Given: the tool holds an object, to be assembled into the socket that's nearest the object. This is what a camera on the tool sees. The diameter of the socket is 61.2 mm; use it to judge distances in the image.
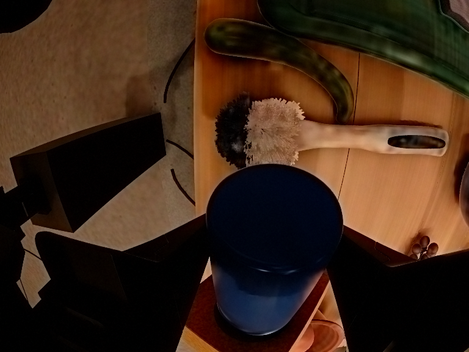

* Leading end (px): [257, 296]
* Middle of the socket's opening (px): [252, 309]
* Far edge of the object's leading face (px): [260, 261]
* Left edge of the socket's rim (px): [214, 305]
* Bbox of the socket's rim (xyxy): [214, 281, 291, 342]
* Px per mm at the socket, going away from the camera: 1.0
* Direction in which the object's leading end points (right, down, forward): [0.02, 0.74, 0.67]
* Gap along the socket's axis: 1.7 cm
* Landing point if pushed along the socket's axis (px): [256, 309]
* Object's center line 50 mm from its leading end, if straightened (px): [261, 246]
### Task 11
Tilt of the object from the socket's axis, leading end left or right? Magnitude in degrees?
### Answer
Left, 2°
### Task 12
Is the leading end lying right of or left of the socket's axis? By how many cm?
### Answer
Right, 0.3 cm
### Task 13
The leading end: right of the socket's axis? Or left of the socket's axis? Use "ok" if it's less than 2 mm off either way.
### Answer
Right
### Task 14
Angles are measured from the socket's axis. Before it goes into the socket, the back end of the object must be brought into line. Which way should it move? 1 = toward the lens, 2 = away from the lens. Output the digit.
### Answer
2
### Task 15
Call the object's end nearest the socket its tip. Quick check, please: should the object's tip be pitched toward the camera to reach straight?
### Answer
Yes
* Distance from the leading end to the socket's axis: 0.3 cm
